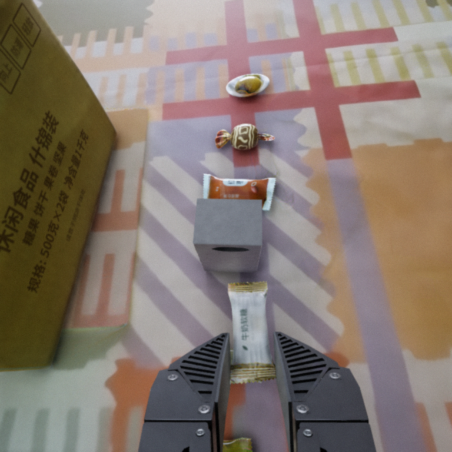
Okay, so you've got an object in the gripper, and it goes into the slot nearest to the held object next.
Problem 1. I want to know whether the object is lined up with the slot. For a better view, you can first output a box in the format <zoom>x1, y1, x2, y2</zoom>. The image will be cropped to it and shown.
<zoom>130, 210, 360, 440</zoom>
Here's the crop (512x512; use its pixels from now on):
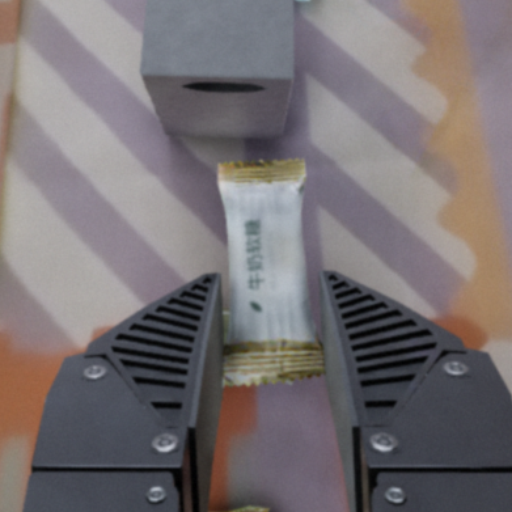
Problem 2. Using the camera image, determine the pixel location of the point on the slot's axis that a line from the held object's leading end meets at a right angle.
(222, 152)
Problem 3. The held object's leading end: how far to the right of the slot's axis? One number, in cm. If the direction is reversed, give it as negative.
1.12
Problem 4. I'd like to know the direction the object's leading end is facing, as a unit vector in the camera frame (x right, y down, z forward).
[-0.03, -0.88, 0.47]
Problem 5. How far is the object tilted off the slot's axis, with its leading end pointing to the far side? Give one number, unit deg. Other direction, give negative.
4
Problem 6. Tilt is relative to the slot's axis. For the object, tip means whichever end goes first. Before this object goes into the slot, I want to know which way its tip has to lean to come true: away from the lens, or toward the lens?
Toward the lens
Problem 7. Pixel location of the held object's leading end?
(260, 159)
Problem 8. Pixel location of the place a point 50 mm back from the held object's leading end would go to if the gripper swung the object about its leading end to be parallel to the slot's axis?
(257, 348)
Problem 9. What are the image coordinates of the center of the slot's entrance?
(224, 87)
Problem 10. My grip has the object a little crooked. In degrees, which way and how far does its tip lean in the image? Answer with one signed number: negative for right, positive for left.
5°
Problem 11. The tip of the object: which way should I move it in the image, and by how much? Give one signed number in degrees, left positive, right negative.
-5°
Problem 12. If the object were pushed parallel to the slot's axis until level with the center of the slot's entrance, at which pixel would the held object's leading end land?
(261, 96)
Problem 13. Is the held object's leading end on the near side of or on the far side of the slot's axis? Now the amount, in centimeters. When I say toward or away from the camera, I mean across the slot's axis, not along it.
far side, 0.74 cm
